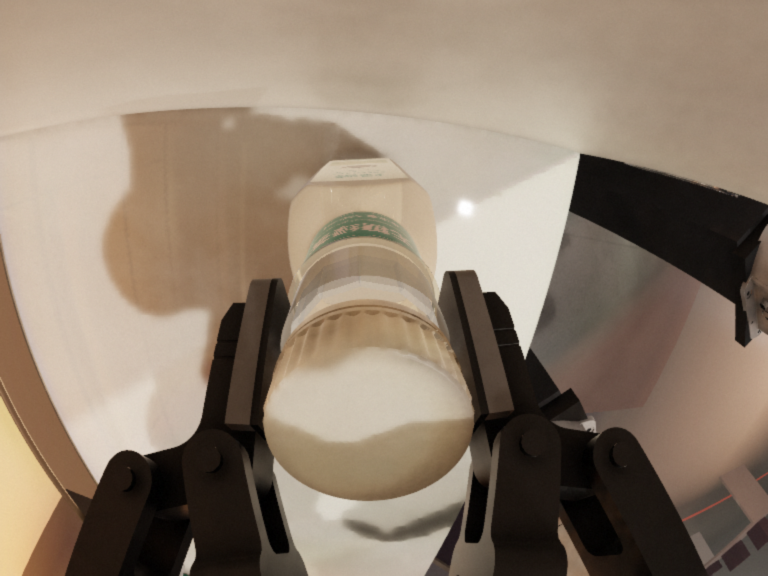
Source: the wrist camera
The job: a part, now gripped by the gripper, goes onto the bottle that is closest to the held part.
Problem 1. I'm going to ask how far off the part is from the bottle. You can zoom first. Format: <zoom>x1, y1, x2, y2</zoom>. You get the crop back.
<zoom>230, 230, 490, 490</zoom>
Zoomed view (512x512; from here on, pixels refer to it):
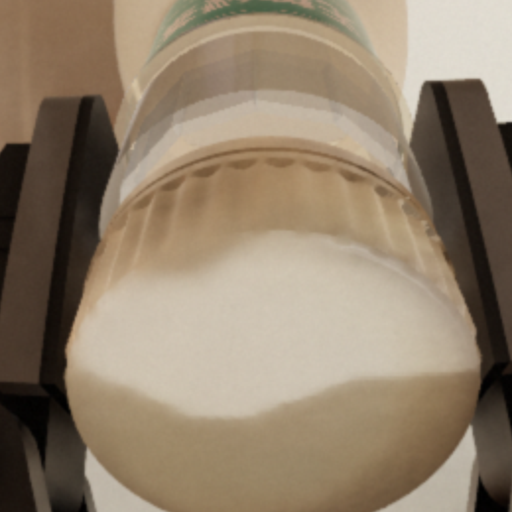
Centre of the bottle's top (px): (267, 242)
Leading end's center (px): (271, 301)
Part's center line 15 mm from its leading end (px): (274, 385)
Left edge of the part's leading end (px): (95, 303)
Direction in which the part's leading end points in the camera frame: [-0.06, -0.33, 0.94]
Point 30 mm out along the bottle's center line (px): (276, 447)
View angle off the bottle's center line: 35 degrees
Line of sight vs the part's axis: 34 degrees
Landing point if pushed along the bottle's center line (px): (270, 282)
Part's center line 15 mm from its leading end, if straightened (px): (275, 395)

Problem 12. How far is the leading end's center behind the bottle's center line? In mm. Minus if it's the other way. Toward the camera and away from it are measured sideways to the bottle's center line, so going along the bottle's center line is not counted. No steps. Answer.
5.9

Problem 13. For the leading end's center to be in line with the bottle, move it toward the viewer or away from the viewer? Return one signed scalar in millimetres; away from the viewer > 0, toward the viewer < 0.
-5.9

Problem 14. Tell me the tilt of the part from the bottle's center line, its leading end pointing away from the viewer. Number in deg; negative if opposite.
5

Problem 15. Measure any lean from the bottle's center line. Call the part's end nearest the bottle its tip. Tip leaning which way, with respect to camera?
Away from the camera.
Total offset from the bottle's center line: 5.9 mm
